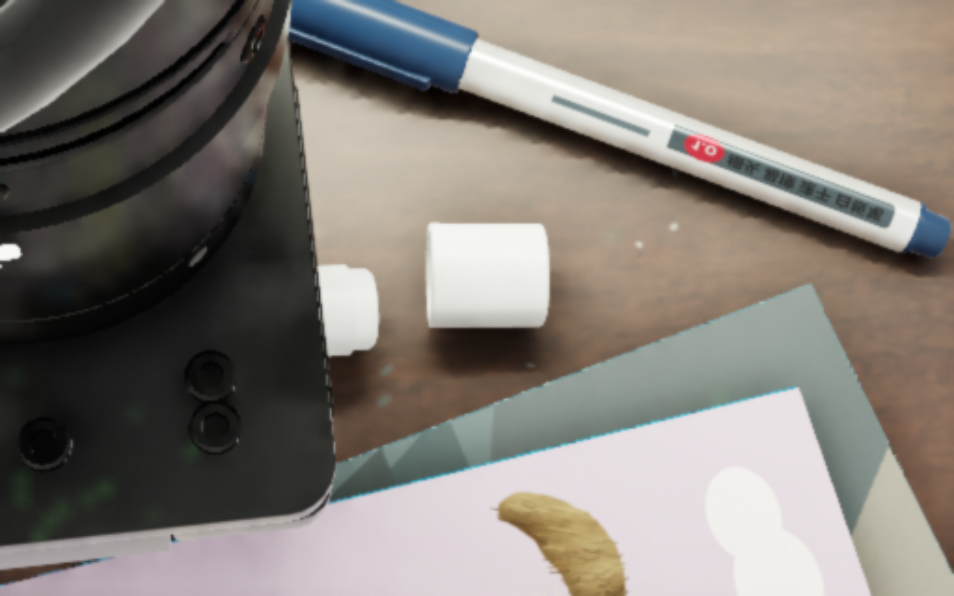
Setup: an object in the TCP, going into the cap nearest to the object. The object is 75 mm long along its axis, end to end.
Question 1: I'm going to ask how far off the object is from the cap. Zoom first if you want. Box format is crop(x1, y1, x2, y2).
crop(210, 200, 520, 510)
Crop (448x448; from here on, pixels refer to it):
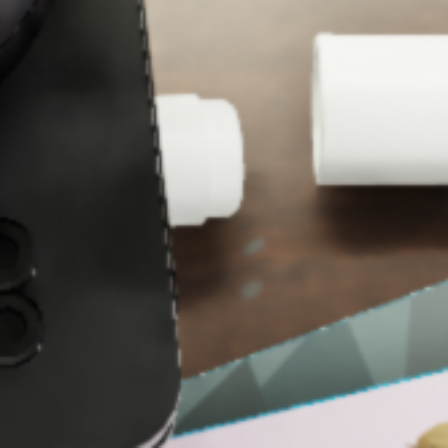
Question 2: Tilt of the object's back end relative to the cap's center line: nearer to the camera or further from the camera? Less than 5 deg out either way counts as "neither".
nearer
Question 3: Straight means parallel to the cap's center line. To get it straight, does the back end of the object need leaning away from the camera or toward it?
Away from the camera
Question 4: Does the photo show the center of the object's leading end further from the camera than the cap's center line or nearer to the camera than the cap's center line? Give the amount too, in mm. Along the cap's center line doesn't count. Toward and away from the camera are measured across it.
Hard to tell from this view: somewhere between 15.0 mm nearer and 9.0 mm further. A closer look or another angle would help.
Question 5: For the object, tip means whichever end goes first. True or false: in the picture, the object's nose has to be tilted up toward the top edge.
False
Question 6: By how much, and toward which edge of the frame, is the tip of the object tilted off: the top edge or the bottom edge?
3° toward the top edge
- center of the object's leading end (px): (232, 157)
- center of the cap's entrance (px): (316, 109)
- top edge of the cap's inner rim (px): (316, 44)
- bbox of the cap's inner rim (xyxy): [312, 44, 320, 175]
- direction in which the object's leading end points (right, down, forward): [0.97, -0.05, 0.25]
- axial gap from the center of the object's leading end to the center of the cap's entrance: 10.9 mm
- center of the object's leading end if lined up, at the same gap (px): (231, 110)
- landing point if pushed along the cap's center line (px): (318, 157)
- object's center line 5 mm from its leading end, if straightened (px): (192, 157)
